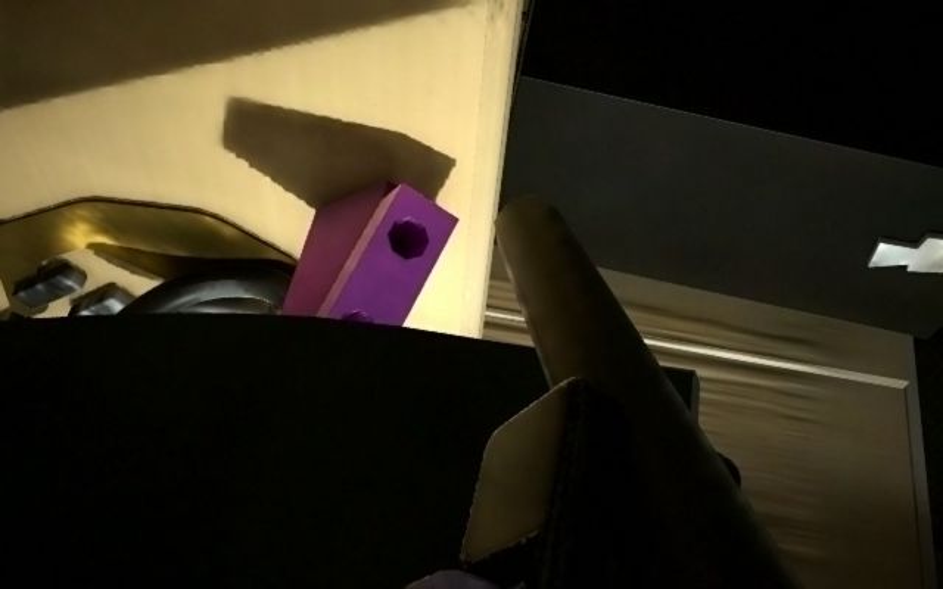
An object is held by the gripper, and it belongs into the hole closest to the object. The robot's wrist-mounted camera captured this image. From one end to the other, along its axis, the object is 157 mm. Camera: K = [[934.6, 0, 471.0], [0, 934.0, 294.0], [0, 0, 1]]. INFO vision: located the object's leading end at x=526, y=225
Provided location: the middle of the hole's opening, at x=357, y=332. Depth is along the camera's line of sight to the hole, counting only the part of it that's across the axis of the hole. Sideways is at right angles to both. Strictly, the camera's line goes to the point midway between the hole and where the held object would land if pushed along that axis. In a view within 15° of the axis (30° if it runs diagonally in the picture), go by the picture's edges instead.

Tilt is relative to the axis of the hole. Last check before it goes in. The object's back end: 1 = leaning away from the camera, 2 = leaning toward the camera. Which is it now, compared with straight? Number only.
2
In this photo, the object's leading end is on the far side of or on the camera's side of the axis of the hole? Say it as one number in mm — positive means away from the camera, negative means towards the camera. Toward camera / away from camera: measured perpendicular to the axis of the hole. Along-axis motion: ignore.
-4.5
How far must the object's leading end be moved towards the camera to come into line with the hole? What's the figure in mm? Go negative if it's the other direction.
-4.5
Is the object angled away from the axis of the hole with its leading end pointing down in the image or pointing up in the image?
Up
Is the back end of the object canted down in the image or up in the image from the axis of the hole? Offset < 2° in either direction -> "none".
Down
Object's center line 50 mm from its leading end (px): x=568, y=309
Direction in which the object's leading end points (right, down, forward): [-0.08, -0.34, 0.94]
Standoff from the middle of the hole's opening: 167.4 mm
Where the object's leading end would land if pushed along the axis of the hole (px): x=339, y=321
